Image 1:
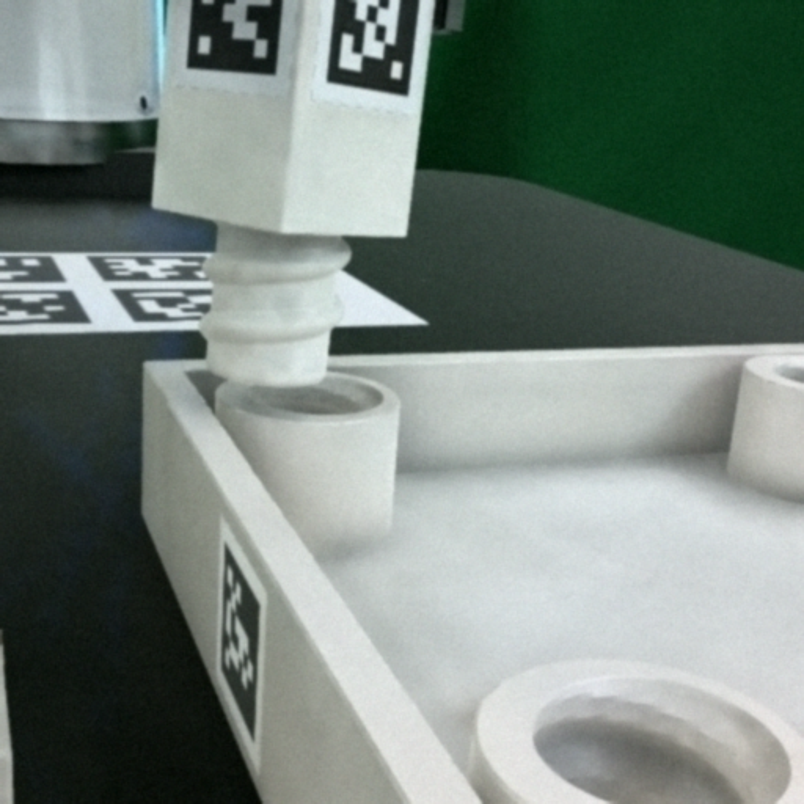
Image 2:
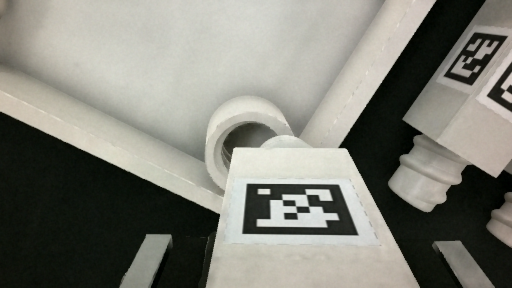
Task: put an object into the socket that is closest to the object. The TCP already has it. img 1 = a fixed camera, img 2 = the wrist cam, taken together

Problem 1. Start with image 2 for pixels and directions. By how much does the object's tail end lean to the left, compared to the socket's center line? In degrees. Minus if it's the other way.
6
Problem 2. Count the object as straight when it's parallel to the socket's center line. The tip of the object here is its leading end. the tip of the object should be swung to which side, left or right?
left
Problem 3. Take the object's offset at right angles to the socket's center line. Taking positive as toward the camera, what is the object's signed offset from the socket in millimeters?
-4.3 mm
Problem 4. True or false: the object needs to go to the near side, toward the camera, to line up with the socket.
True
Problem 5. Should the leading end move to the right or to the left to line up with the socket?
left
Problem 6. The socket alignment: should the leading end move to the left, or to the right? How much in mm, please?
left, 10.6 mm
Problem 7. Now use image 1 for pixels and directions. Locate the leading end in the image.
(265, 375)
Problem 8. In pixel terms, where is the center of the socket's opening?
(315, 394)
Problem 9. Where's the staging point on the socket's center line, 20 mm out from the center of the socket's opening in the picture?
(321, 283)
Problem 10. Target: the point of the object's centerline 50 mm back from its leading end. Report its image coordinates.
(295, 70)
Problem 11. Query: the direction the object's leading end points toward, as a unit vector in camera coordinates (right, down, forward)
[-0.12, 0.97, 0.21]
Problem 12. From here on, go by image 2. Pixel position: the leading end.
(284, 162)
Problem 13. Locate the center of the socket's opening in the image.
(249, 154)
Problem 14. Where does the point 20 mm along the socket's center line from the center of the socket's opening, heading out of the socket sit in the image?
(253, 177)
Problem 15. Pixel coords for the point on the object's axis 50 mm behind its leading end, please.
(294, 250)
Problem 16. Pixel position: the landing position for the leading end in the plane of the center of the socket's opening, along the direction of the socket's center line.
(282, 156)
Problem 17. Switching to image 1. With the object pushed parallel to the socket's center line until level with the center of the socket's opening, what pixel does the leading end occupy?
(264, 404)
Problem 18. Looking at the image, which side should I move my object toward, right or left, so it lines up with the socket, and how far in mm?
Right, 8.8 mm
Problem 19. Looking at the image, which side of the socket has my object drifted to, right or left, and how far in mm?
Left, 8.8 mm
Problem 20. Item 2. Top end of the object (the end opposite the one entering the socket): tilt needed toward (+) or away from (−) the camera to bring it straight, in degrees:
5°
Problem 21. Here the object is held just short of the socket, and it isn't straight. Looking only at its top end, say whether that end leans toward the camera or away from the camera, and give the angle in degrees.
Away from the camera, 5°
